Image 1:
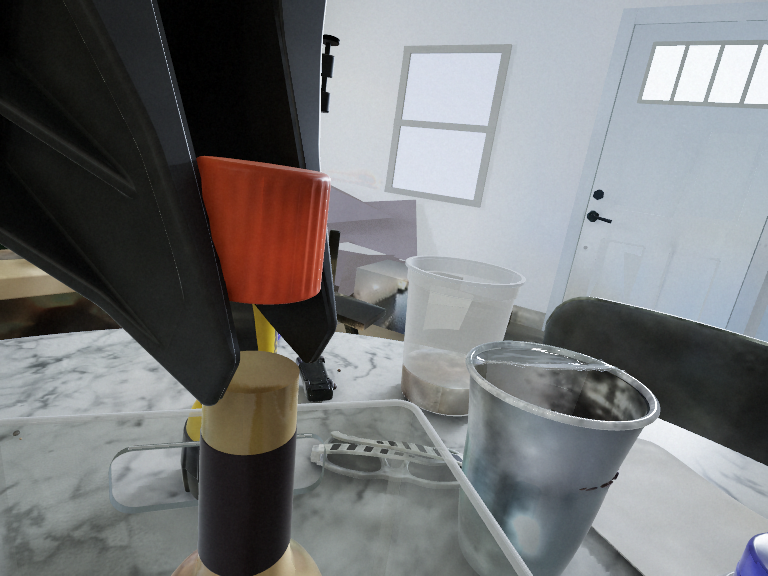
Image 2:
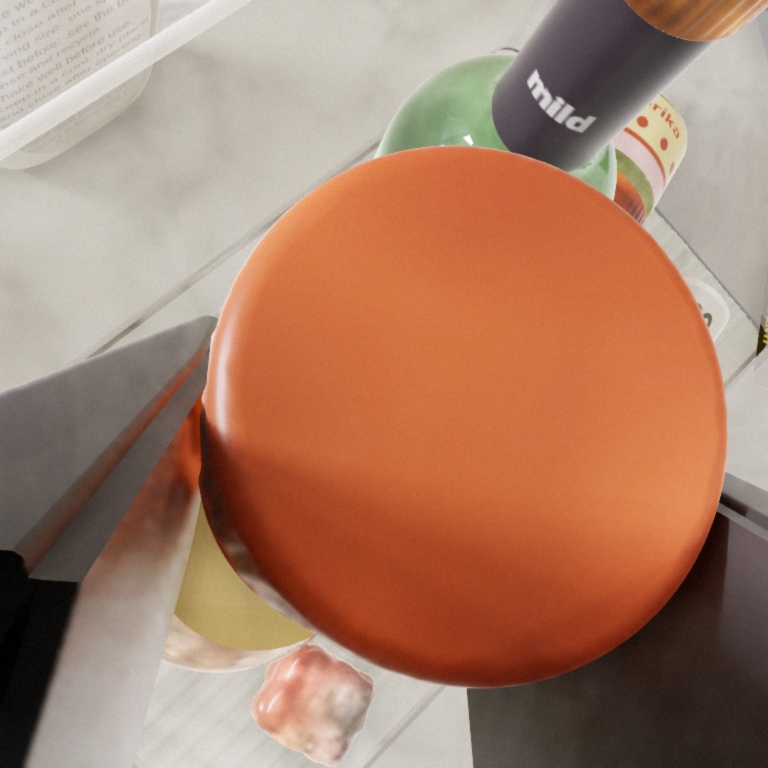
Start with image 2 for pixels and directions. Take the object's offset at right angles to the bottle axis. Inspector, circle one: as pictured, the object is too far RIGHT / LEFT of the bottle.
Right

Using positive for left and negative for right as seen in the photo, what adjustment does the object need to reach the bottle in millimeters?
+6 mm

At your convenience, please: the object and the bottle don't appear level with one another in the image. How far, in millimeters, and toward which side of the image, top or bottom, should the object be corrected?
Toward the bottom, 5 mm

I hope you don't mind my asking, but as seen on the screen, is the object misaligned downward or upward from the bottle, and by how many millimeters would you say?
Upward, 5 mm

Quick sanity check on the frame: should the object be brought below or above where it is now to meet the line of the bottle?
Below
